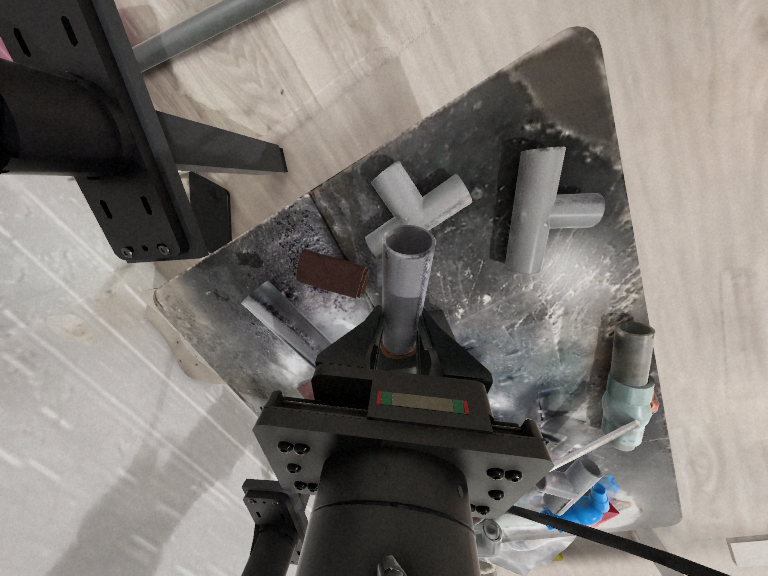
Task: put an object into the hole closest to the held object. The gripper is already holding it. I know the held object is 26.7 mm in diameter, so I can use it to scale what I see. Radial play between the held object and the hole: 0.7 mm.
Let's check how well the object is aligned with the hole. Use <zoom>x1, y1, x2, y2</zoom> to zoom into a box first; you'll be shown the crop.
<zoom>290, 200, 460, 370</zoom>
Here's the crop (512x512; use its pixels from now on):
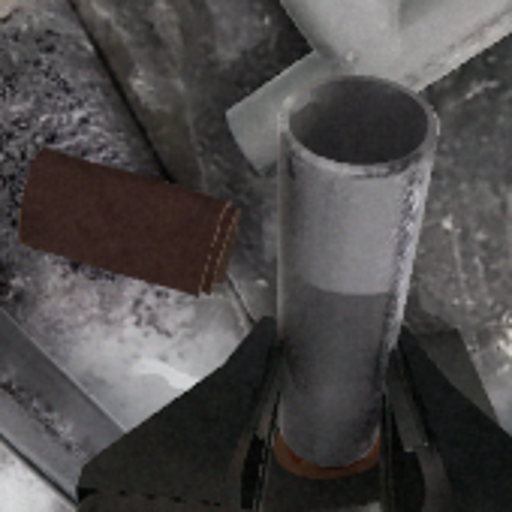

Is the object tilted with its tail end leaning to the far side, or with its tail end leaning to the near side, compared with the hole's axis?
Near side

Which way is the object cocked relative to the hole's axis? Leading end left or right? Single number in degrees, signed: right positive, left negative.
-9

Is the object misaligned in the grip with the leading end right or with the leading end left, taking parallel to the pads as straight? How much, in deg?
Right, 1°

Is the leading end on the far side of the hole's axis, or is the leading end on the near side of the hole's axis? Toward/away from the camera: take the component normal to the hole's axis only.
Near side

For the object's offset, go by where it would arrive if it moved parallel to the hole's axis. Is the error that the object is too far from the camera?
No

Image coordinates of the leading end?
[329, 420]

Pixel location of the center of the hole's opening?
[336, 436]

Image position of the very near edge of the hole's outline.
[343, 468]

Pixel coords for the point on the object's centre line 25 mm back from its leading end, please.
[334, 366]

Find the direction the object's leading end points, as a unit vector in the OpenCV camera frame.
[0.00, 0.67, 0.74]

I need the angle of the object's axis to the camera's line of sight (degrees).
31°

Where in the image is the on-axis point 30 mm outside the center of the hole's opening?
[315, 340]

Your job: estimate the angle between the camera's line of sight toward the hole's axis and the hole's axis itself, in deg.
55°

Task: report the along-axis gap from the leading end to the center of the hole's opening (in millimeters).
8.6 mm

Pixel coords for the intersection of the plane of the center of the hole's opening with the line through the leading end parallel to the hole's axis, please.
[335, 447]

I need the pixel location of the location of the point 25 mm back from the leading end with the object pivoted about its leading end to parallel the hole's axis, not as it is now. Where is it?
[311, 337]
